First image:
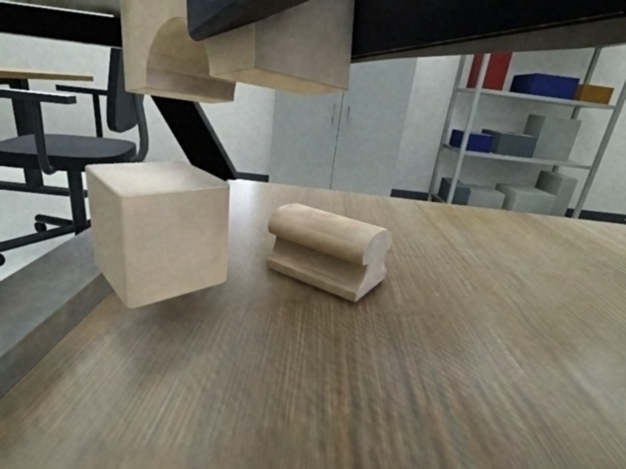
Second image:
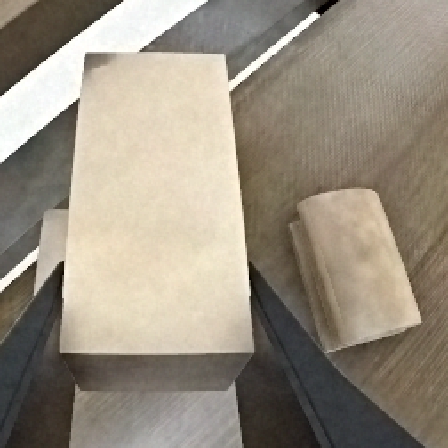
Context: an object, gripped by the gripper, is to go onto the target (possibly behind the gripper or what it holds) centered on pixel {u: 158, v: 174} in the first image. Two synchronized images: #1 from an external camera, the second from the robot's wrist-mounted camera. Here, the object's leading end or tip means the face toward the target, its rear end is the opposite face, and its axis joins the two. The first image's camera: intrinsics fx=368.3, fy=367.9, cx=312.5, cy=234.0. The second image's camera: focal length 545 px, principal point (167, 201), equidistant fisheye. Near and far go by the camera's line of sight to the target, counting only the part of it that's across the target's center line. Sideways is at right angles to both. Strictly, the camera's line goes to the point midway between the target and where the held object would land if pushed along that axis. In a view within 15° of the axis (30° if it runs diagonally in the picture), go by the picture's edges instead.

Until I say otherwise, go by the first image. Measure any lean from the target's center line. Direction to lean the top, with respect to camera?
Toward the camera.
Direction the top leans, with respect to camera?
Away from the camera.
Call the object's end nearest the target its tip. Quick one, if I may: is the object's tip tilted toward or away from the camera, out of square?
Toward
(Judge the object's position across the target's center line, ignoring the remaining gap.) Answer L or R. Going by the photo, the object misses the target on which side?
R
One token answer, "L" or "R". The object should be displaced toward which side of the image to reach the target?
L
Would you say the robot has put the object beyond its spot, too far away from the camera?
Yes
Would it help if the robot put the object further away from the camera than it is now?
No
